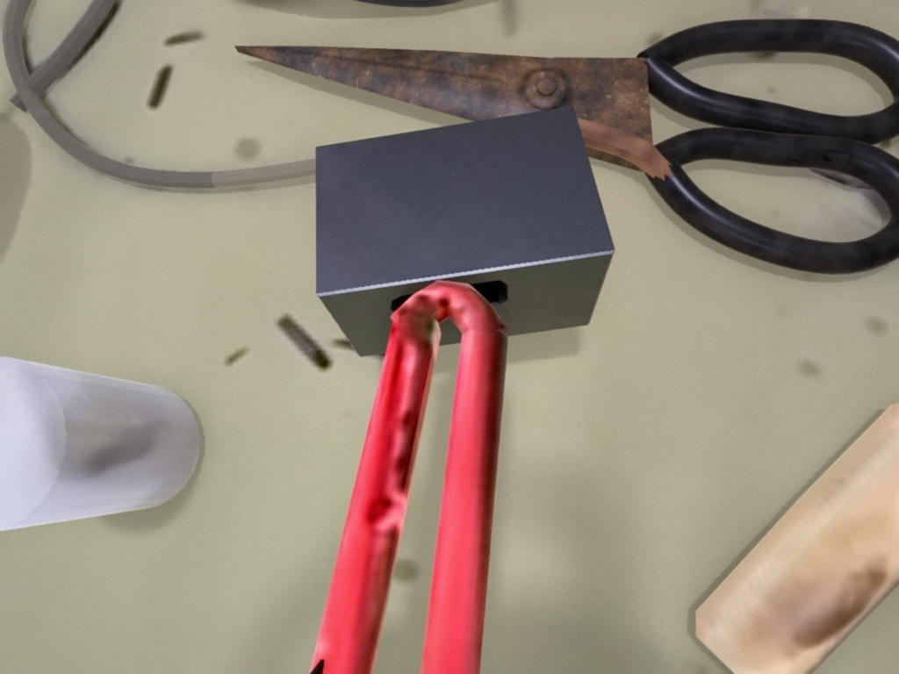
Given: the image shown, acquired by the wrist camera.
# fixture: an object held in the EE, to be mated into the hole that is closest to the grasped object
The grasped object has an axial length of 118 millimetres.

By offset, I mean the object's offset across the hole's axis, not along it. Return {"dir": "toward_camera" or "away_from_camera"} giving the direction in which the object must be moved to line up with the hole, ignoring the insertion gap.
{"dir": "away_from_camera"}
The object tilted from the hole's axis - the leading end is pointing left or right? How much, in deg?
Right, 15°
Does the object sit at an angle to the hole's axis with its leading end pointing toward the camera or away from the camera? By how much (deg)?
Toward, 2°
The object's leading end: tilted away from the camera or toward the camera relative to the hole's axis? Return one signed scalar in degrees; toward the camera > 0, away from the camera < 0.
+2
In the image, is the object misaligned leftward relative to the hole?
No
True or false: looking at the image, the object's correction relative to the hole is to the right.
False
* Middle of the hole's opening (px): [448, 300]
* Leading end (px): [454, 283]
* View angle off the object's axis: 62°
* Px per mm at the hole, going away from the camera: 2.3
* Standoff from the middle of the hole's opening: 1.4 mm
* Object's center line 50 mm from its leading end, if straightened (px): [492, 572]
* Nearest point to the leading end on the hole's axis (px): [449, 306]
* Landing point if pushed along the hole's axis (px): [453, 277]
